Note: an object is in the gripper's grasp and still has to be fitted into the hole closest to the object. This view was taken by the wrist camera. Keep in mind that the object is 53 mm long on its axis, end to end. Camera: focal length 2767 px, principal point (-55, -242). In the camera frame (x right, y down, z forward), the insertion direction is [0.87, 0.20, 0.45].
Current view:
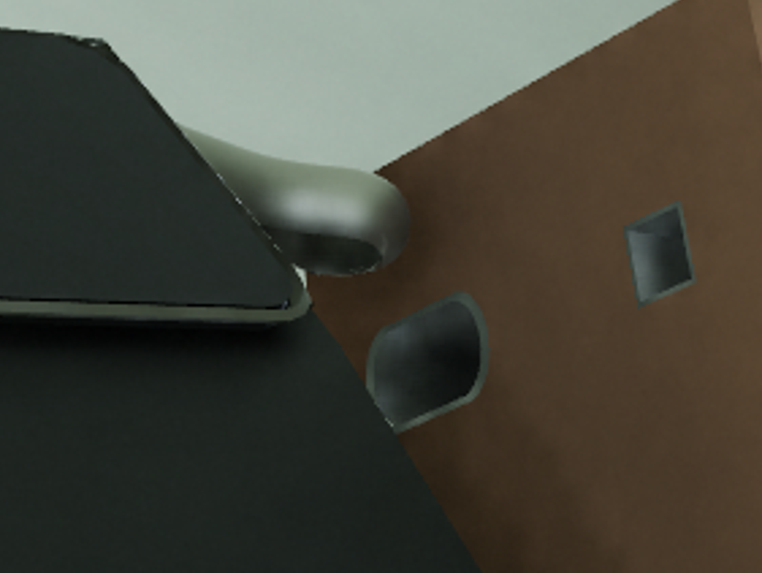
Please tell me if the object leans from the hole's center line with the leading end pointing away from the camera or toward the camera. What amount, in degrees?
1° toward
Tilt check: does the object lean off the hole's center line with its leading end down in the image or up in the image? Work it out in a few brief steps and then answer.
Leading end at (394, 242)
10 mm back along its center line: (243, 189)
If it were straight, that would be at (239, 219)
The difference has a component of 31.2 px up in the image
At about 19.44 px/mm, that's 31.2 / 19.44 = 1.6 mm
Its tail end leans asin(1.6 / 10) = 9° that way, so its leading end points down in the image
Answer: Down
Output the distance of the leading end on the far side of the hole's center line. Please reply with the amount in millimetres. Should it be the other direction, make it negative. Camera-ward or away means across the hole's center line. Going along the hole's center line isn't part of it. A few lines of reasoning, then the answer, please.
Leading end at (394, 242), hole at (425, 363)
Gap along the axis ≈ 2.0 mm
Pushed straight in, it lands at (423, 247)
Its miss has a component of 14.1 px away from the camera
Scale that way ≈ 11.72 px/mm
Offset = 14.1 / 11.72 = 1.2 mm
Answer: 1.2
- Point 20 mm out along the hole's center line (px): (107, 323)
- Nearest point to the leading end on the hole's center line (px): (395, 359)
